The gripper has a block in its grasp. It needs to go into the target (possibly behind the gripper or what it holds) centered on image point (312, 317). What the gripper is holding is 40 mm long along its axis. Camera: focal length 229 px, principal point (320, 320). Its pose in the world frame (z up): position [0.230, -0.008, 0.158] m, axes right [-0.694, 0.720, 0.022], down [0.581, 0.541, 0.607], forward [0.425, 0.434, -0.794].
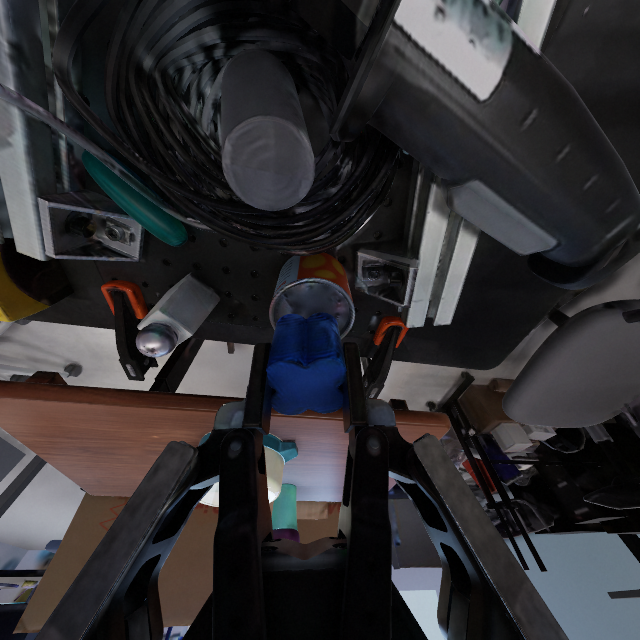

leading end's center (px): (307, 338)
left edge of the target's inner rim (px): (273, 316)
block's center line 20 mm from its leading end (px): (307, 360)
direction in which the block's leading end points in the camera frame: [-0.04, -0.52, 0.85]
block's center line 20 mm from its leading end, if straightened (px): (307, 363)
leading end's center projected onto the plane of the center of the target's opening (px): (308, 307)
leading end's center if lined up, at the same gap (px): (312, 349)

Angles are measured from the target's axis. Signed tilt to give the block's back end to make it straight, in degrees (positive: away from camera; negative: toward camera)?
+6°

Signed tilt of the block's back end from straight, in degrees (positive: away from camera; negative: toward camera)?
-6°

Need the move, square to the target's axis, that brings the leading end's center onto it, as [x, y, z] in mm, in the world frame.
[4.7, 7.9, 0.0]

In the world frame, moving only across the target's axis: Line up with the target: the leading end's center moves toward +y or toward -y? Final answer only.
+y

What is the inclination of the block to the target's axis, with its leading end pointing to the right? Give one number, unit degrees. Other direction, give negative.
-1

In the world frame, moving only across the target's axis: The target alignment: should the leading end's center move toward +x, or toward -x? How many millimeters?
+x, 4.7 mm

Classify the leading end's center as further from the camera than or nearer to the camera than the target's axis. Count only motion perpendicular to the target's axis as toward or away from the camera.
nearer

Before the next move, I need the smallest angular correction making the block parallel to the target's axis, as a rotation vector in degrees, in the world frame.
[-4, 5, 0]
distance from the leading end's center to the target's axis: 9.2 mm
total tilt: 6°
